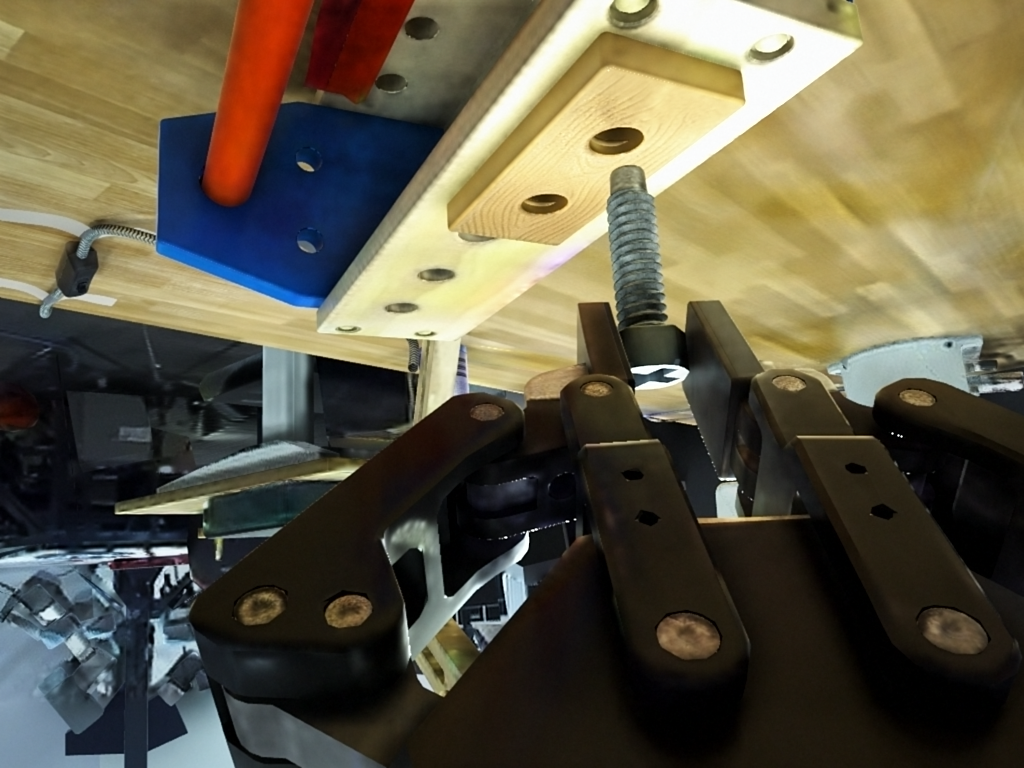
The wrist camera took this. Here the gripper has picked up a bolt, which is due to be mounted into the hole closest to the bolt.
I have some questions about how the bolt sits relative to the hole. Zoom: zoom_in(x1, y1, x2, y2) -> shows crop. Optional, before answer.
zoom_in(450, 40, 810, 400)
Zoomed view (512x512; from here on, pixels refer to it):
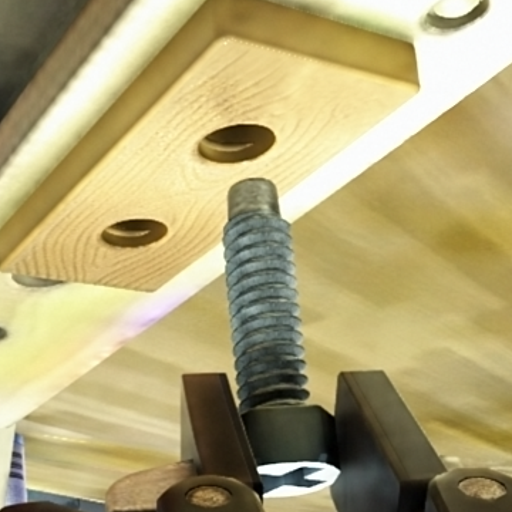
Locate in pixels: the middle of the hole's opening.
[236, 145]
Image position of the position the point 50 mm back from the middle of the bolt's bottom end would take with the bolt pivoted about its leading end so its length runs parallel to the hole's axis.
[284, 479]
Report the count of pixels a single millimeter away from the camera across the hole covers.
2.9
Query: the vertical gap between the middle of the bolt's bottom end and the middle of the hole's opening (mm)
11.4 mm
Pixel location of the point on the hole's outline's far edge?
[239, 164]
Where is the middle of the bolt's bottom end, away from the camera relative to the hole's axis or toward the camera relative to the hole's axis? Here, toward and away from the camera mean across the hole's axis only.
Toward
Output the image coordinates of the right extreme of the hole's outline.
[276, 138]
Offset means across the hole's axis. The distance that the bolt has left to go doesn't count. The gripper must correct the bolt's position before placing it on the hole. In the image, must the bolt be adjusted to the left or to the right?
To the left
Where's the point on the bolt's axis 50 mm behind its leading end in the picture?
[281, 475]
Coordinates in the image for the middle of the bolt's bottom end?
[251, 188]
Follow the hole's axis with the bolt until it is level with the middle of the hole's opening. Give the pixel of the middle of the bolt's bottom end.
[244, 127]
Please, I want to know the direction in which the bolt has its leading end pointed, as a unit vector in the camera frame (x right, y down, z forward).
[-0.05, -0.96, 0.27]
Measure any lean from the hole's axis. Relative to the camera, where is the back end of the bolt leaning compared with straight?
Toward the camera
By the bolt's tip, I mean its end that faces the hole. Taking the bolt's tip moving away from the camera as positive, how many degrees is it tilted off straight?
3.4°
